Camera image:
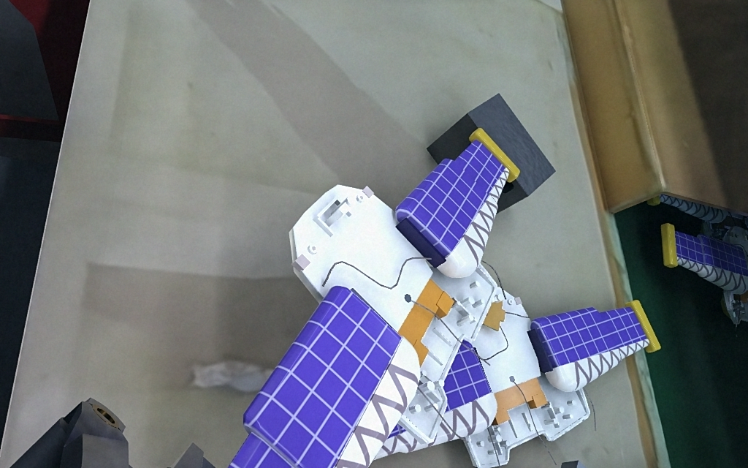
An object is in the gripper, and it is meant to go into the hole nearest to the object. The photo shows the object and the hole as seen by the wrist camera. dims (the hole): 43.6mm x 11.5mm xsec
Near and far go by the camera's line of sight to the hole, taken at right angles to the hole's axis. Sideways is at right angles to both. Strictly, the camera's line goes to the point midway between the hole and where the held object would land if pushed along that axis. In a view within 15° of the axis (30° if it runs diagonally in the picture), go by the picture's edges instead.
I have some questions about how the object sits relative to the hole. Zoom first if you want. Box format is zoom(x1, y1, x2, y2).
zoom(310, 30, 620, 340)
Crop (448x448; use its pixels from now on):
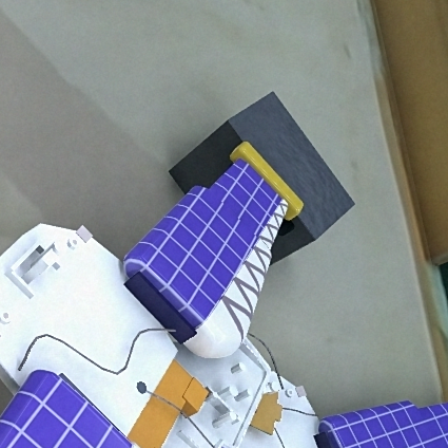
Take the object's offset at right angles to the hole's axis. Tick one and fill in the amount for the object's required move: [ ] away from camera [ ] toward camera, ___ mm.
Away from camera, 17.1 mm
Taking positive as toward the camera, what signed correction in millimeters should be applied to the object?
-17.1 mm
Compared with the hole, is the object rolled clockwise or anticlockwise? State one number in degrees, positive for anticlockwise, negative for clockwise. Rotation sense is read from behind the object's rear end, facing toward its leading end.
+1
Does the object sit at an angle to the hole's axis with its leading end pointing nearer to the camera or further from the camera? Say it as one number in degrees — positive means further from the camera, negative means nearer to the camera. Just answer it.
+12
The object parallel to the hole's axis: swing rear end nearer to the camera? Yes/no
no
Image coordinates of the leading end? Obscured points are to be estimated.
x=269, y=176
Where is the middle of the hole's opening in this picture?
x=261, y=196
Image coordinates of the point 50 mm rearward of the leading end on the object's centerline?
x=237, y=227
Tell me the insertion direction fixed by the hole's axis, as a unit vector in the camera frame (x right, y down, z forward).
[0.66, -0.48, 0.58]
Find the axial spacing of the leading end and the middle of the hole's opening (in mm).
7.5 mm
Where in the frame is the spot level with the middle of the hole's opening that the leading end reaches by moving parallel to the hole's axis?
x=278, y=170
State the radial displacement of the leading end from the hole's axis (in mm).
17.8 mm
